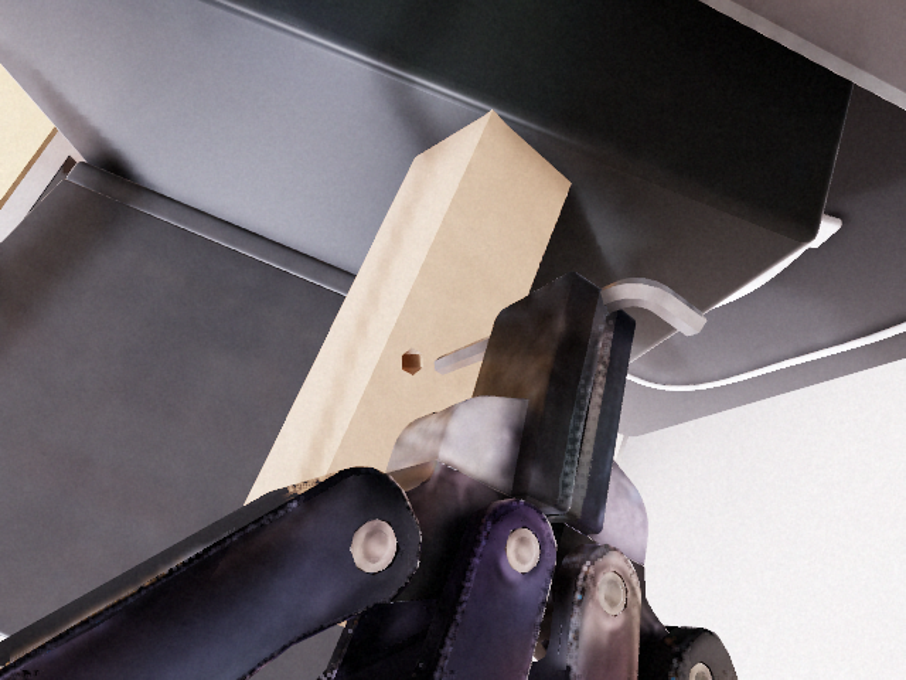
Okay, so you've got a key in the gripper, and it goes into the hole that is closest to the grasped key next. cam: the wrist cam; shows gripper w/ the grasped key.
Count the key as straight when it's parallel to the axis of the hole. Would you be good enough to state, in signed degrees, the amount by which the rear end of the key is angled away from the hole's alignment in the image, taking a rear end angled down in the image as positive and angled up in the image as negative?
-11°
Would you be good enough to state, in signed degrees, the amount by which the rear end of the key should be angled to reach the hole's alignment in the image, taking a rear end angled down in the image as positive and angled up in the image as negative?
+11°
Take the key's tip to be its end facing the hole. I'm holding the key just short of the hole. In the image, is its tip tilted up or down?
Down
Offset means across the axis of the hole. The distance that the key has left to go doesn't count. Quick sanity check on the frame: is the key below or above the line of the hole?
Below
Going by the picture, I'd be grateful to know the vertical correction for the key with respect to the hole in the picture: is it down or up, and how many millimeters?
Up, 1.2 mm
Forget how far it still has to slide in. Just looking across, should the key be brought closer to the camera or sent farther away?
farther away
